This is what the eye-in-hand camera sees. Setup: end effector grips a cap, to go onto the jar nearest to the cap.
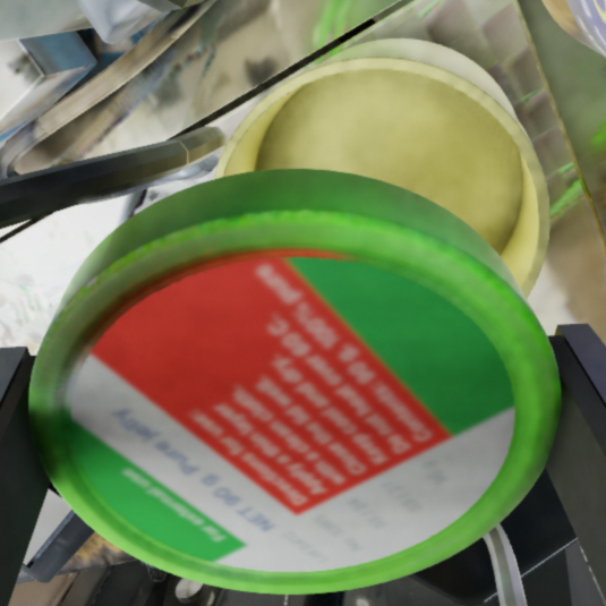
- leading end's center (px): (287, 393)
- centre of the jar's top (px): (365, 238)
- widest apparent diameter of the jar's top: 342 px
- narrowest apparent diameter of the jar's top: 319 px
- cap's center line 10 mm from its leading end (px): (289, 442)
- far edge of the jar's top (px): (315, 366)
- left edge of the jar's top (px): (211, 183)
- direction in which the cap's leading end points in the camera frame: [0.03, -0.58, 0.81]
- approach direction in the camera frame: [0.29, -0.48, 0.83]
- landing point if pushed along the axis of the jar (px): (332, 282)
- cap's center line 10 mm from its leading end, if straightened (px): (270, 435)
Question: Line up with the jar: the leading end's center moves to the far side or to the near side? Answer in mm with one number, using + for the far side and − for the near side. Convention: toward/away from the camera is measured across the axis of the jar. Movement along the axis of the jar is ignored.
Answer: -12
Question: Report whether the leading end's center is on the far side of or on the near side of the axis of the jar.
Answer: far side
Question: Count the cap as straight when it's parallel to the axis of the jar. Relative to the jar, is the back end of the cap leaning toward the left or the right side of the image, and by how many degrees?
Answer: Toward the right side, 16 degrees
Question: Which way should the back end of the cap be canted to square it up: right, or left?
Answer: It should be canted left.
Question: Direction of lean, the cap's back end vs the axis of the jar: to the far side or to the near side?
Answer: far side
